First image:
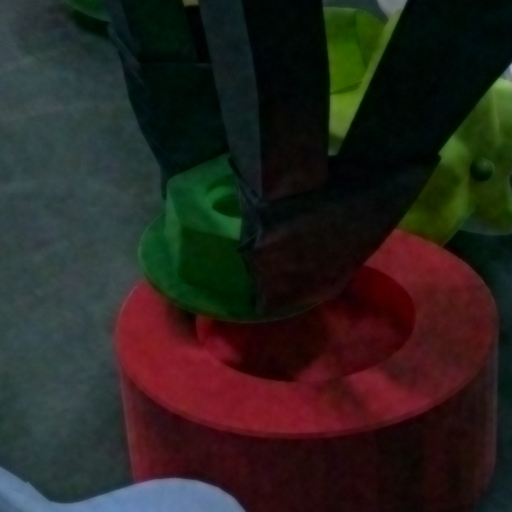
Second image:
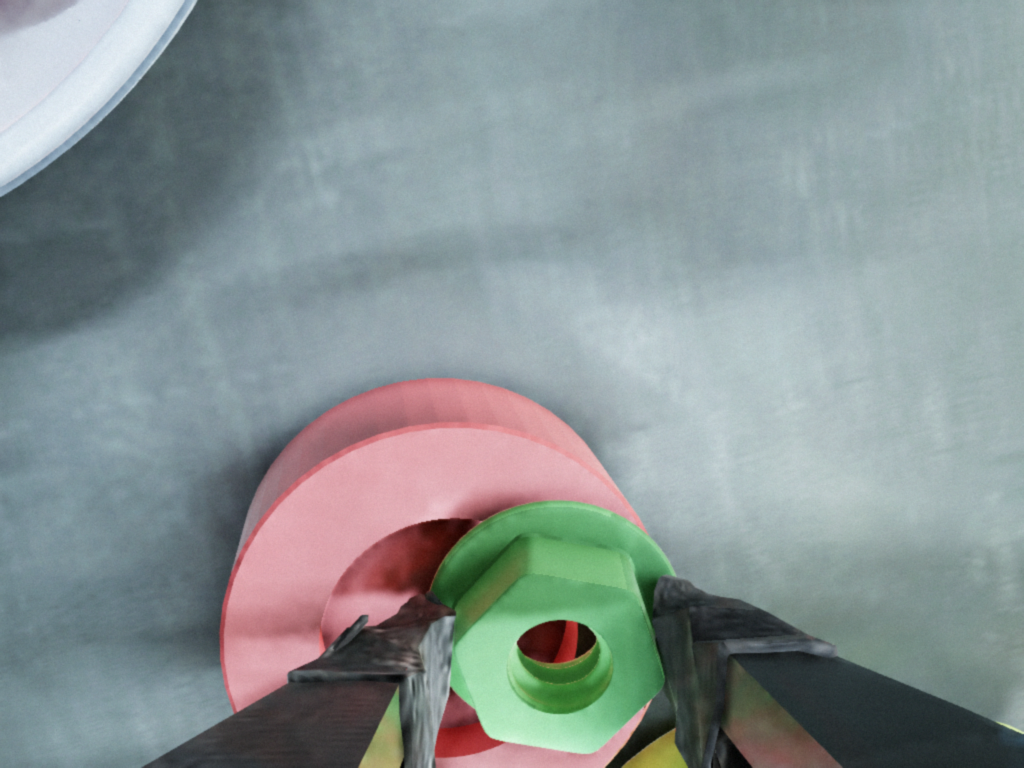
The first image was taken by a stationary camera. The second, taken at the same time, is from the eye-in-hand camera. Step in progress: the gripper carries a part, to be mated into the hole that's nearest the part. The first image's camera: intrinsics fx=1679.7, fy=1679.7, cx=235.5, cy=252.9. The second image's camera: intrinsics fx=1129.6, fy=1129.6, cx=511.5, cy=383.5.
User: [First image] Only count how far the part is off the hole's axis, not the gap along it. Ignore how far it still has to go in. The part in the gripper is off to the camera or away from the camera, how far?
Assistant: Away from the camera, 10.8 mm.
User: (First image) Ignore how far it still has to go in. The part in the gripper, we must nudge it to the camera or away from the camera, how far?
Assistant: To the camera, 10.8 mm.
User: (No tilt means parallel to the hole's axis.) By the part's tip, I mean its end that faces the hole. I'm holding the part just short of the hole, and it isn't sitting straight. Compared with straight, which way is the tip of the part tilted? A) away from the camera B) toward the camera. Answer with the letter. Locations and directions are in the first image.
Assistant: A
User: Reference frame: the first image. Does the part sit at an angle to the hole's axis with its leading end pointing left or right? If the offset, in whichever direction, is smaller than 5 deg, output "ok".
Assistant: Left
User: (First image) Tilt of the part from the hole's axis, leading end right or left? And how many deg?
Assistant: Left, 6 deg
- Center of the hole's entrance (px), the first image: [305, 316]
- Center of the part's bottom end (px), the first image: [241, 260]
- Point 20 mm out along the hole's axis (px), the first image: [299, 210]
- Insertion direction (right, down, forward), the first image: [0.07, 0.85, 0.53]
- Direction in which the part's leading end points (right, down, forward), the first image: [-0.05, 0.80, 0.59]
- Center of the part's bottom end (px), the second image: [554, 615]
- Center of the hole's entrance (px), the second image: [450, 641]
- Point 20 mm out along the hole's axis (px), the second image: [463, 714]
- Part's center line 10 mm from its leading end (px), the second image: [558, 654]
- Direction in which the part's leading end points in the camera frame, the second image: [-0.02, -0.30, 0.95]
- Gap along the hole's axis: 4.6 mm
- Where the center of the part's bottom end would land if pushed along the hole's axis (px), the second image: [548, 600]
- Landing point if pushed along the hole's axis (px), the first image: [243, 284]
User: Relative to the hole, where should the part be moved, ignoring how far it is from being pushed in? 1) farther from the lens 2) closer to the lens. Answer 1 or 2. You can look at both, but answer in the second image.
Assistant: 1
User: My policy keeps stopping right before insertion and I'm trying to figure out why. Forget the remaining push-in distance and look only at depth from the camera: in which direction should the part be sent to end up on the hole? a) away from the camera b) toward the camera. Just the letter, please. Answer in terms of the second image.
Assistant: a
